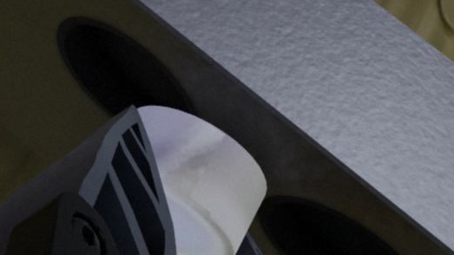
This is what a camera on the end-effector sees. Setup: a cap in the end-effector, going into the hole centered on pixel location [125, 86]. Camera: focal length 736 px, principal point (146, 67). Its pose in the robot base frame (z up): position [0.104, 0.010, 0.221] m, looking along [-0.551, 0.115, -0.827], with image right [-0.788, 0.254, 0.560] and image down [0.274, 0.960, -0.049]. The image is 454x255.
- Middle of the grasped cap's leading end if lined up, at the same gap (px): (107, 106)
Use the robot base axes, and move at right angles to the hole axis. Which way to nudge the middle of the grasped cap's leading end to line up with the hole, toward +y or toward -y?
-y
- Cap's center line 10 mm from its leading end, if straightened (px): (162, 197)
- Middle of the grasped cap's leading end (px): (196, 154)
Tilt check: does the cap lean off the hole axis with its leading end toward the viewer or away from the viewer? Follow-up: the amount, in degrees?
Away, 3 degrees
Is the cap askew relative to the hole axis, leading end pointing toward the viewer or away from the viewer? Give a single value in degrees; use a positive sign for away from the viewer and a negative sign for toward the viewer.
3
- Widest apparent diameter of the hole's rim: 161 px
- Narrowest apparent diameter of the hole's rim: 66 px
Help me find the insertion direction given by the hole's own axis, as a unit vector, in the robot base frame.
[-0.90, -0.44, 0.00]
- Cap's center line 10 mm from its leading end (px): (169, 200)
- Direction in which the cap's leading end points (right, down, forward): [0.49, -0.72, 0.49]
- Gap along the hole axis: 5.6 mm
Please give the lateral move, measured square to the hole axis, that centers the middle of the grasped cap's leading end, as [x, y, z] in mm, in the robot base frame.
[5.3, -10.8, -16.5]
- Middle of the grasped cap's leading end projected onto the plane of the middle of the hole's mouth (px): (213, 132)
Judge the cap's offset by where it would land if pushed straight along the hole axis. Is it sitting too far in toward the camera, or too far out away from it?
Too far in toward the camera
